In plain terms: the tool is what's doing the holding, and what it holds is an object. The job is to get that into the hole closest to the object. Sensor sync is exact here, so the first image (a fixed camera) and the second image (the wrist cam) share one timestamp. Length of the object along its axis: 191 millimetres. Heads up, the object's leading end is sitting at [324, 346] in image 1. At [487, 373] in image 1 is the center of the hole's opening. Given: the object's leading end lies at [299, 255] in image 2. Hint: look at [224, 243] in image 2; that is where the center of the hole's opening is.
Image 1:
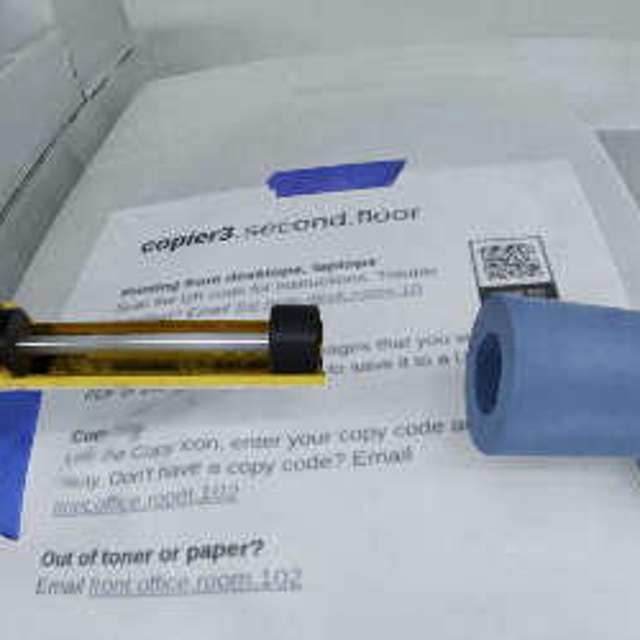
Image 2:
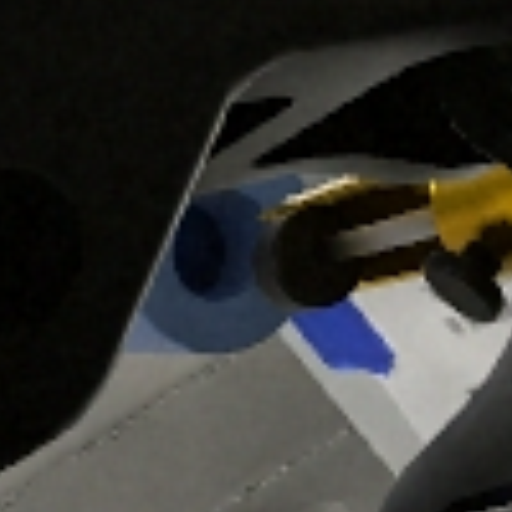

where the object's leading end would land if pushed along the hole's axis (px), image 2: [228, 265]
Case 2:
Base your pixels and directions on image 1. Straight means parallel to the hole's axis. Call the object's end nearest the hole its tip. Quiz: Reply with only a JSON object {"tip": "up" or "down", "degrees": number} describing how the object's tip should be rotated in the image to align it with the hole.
{"tip": "down", "degrees": 3}
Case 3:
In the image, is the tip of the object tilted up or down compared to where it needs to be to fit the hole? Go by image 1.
up
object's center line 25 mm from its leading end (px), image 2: [361, 237]
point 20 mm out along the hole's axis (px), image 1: [397, 368]
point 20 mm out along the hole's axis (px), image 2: [262, 237]
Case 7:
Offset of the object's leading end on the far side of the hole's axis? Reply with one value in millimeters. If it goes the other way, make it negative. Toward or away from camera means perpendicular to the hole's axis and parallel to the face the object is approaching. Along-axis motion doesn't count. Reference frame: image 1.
0.9
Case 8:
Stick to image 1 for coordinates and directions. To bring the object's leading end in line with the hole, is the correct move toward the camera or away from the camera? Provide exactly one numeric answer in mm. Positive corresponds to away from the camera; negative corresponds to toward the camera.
-0.9
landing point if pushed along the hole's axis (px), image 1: [486, 357]
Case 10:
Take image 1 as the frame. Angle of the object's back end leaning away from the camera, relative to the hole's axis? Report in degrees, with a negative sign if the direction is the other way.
1
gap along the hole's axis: 35.8 mm
